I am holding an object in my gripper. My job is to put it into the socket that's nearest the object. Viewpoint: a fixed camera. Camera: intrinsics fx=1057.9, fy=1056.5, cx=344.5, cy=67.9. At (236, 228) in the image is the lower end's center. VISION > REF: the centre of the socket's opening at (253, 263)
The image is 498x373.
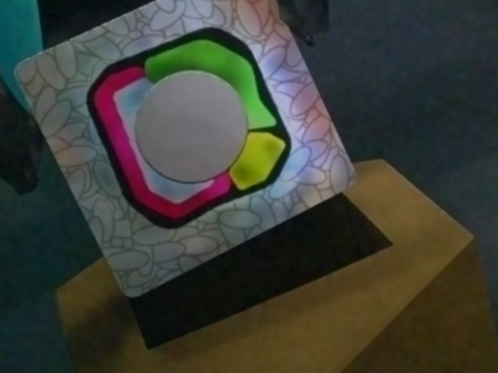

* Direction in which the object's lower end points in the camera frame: [0.41, 0.90, 0.13]
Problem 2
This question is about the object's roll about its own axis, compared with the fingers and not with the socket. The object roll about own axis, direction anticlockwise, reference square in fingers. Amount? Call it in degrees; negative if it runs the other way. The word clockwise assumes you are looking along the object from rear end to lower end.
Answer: +11.2
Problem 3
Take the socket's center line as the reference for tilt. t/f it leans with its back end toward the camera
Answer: false
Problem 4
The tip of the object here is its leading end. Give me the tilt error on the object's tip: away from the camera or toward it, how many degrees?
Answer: Toward the camera, 14.1°
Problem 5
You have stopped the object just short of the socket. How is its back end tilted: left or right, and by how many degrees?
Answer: Left, 7.6°
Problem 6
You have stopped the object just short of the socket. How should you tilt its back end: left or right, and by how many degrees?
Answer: Right, 7.6°
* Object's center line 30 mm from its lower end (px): (150, 50)
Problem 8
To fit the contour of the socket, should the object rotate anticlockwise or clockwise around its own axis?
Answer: Anticlockwise
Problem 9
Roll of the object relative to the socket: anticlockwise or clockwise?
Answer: Clockwise
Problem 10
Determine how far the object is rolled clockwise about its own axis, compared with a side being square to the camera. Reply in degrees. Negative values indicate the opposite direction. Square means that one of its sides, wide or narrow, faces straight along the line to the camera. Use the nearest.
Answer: -3.1
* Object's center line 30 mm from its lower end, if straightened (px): (178, 48)
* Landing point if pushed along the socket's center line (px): (247, 264)
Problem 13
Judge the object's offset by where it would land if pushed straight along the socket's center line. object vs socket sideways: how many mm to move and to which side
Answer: 1 mm, right
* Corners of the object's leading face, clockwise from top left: (121, 270), (327, 166), (360, 182), (127, 302)
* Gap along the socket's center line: 6 mm
